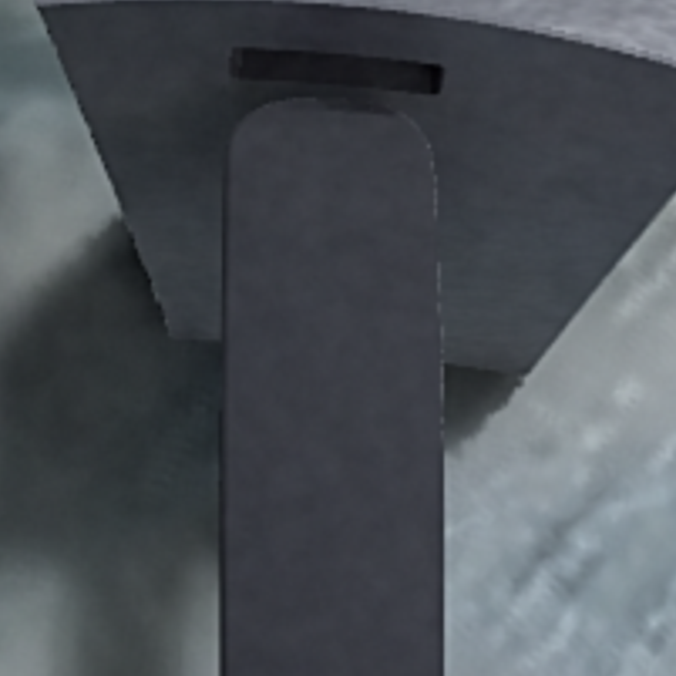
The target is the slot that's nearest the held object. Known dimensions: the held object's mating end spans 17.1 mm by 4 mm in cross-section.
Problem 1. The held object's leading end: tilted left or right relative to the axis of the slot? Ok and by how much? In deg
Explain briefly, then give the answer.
Leading end at (327, 109)
30 mm back along its center line: (330, 415)
If it were straight, that would be at (295, 416)
The difference has a component of 34.4 px right
At about 12.94 px/mm, that's 34.4 / 12.94 = 2.7 mm
Its tail end leans asin(2.7 / 30) = 5° that way, so its leading end points left
So: left, 5 deg
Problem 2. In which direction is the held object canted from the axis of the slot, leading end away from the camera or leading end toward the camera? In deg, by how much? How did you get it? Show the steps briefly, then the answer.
Leading end at (327, 109)
30 mm back along its center line: (330, 415)
If it were straight, that would be at (295, 416)
The difference has a component of 2.3 px toward the camera
At about 3.38 px/mm, that's 2.3 / 3.38 = 0.7 mm
Its tail end leans asin(0.7 / 30) = 1° that way, so its leading end points away from the camera
So: away, 1 deg
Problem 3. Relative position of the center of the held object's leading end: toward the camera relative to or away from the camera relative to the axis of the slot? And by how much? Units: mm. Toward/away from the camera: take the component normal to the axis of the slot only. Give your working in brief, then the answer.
Leading end at (327, 109), slot at (335, 69)
Gap along the axis ≈ 3.4 mm
Pushed straight in, it lands at (330, 80)
Its miss has a component of 11.8 px away from the camera
Scale that way ≈ 6.18 px/mm
Offset = 11.8 / 6.18 = 1.9 mm
So: away, 1.9 mm
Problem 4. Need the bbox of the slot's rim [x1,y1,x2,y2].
[224, 47, 447, 96]
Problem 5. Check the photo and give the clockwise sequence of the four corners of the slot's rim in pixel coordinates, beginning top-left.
(224, 47), (447, 66), (439, 96), (228, 78)
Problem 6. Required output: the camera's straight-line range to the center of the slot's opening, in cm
9.1 cm
